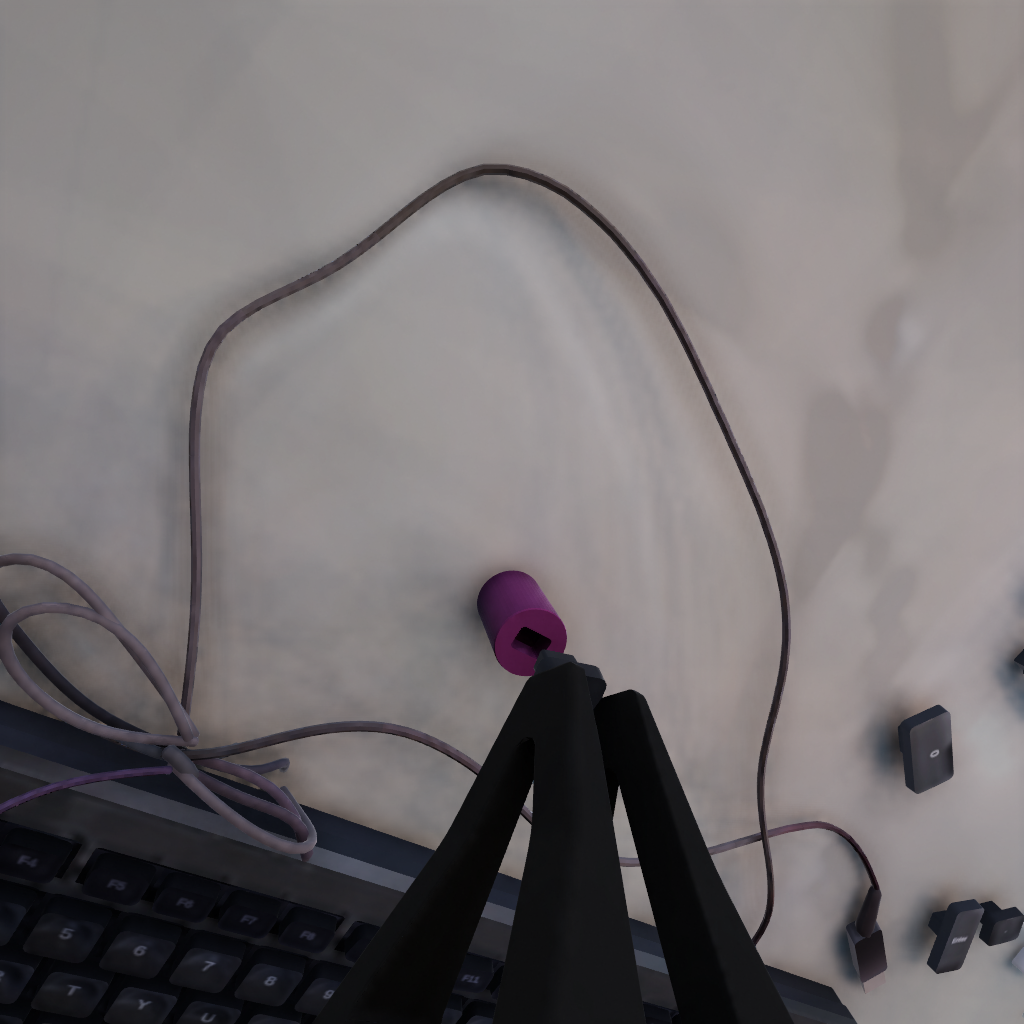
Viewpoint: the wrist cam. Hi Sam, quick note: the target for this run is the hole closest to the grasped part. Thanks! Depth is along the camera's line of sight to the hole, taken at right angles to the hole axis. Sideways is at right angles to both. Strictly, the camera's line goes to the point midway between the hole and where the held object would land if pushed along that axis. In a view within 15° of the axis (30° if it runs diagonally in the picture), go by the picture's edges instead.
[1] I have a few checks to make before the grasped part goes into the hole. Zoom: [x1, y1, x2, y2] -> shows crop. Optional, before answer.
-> [460, 510, 630, 680]
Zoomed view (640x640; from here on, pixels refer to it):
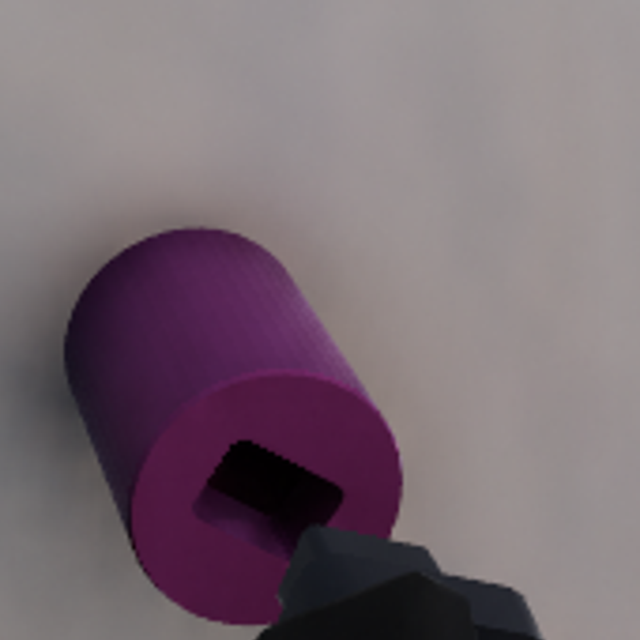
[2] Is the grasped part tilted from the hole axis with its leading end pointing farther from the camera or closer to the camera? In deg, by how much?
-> 3° closer
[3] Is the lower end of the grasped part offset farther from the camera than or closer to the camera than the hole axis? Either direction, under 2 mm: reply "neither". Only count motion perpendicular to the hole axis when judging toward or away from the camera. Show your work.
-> Leading end at (354, 575), hole at (268, 502)
Gap along the axis ≈ 24.9 mm
Pushed straight in, it lands at (250, 387)
Its miss has a component of 109.1 px closer to the camera
Scale that way ≈ 12.34 px/mm
Offset = 109.1 / 12.34 = 8.8 mm
So: closer
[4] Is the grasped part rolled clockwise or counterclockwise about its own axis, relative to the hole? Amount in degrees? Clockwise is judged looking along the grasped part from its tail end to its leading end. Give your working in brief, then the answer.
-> Across its leading end, its midline runs from (337, 614) to (371, 535)
Matched to the hole, that would run from (328, 611) to (380, 538)
So it's rolled about 13° counterclockwise
So: 13° counterclockwise
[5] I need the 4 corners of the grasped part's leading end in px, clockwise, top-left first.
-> (306, 522), (434, 548), (400, 625), (272, 601)
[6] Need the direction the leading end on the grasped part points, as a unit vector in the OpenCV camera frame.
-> [-0.24, -0.34, 0.91]
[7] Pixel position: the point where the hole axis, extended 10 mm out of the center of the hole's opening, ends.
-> (306, 576)
